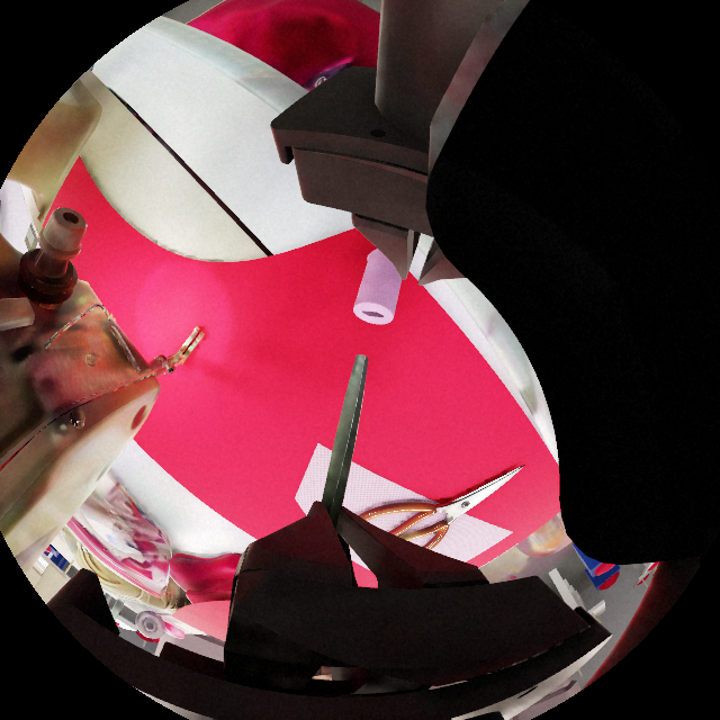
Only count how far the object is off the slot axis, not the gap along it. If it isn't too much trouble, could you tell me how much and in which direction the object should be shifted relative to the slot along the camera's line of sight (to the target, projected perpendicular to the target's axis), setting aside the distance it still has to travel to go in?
5.0 mm toward the camera

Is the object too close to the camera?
No.

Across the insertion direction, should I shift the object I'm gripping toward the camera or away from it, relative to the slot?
I should shift it toward the camera.

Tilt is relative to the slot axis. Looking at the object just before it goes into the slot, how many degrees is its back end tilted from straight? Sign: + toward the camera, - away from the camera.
+14°

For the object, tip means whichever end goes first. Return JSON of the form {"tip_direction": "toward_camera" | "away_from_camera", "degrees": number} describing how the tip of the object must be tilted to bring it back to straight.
{"tip_direction": "toward_camera", "degrees": 14}

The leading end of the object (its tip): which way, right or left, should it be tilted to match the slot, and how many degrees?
Right, 2°

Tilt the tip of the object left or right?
Right
